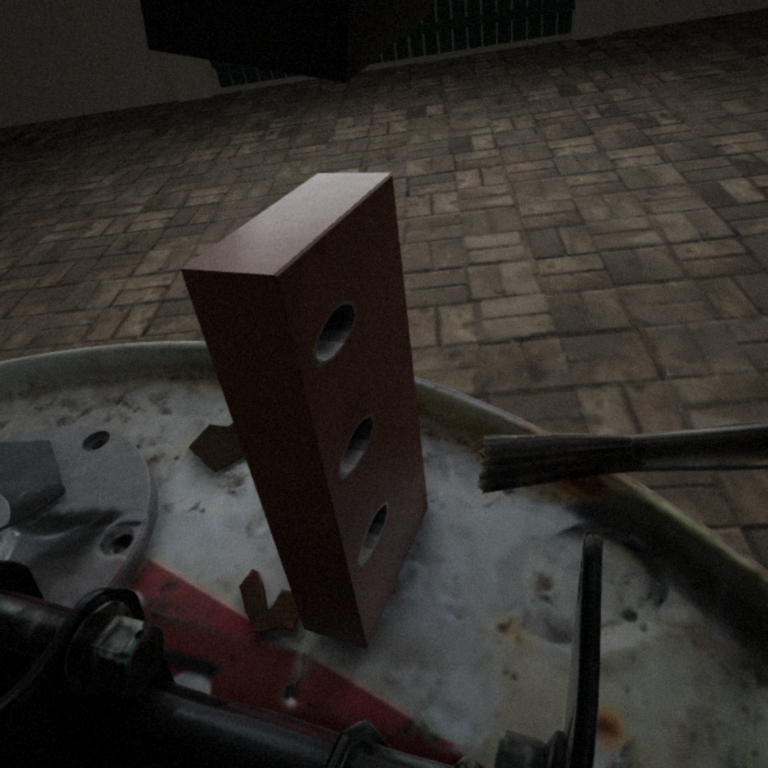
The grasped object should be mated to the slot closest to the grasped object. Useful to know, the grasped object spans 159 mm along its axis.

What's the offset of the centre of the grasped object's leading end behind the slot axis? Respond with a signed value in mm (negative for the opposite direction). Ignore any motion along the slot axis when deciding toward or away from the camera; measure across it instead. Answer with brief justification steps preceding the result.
Leading end at [479, 463], slot at [357, 444]
Gap along the axis ≈ 30.2 mm
Pushed straight in, it lands at [353, 440]
Its miss has a component of 5.1 px toward the viewer
Scale that way ≈ 1.66 px/mm
Offset = 5.1 / 1.66 = 3.1 mm
=> -3.1
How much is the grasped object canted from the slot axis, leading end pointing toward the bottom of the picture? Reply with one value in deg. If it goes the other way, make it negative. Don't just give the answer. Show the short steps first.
Leading end at [479, 463]
30 mm back along its center line: [629, 457]
If it were straight, that would be at [628, 489]
The difference has a component of 31.7 px toward the top of the picture
At about 5.11 px/mm, that's 31.7 / 5.11 = 6.2 mm
Its back end leans asin(6.2 / 30) = 12° that way, so its leading end points toward the bottom of the picture
=> 12
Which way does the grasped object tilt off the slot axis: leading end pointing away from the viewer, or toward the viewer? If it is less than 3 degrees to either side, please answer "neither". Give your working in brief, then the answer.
If it were straight, the grasped object would be seen about 79° from end-on
It's seen about 74° from end-on
Its back end leans 79 - 74 = 5° toward the viewer, so its leading end points away from the viewer
=> Away
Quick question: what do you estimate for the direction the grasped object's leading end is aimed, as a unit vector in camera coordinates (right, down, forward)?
[-0.90, 0.10, 0.42]
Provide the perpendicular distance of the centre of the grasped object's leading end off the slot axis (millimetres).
3.1 mm
